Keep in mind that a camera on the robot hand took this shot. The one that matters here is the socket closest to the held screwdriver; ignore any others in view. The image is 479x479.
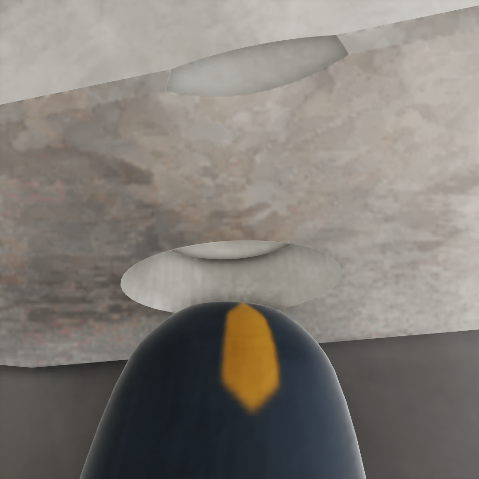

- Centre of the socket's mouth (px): (233, 289)
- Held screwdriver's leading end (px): (235, 307)
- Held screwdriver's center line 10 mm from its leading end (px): (230, 381)
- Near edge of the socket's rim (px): (230, 240)
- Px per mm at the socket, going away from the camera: 2.0
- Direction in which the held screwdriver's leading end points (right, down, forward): [0.05, -0.90, 0.43]
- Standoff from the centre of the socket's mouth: 2.9 mm
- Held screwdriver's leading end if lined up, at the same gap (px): (234, 308)
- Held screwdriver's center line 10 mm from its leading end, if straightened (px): (239, 381)
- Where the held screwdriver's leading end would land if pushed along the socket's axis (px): (234, 289)

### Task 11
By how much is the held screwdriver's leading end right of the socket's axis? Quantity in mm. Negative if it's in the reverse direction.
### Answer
0.2

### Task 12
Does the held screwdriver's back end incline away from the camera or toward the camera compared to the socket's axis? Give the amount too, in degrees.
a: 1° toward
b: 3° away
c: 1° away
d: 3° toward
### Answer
b

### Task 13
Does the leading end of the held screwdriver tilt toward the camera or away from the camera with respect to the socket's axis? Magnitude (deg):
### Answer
Toward, 3°

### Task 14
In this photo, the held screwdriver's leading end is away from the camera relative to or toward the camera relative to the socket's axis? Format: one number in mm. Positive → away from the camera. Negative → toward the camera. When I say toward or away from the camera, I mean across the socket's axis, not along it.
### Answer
0.0

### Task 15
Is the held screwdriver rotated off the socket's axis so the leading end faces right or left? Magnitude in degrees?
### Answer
Right, 6°
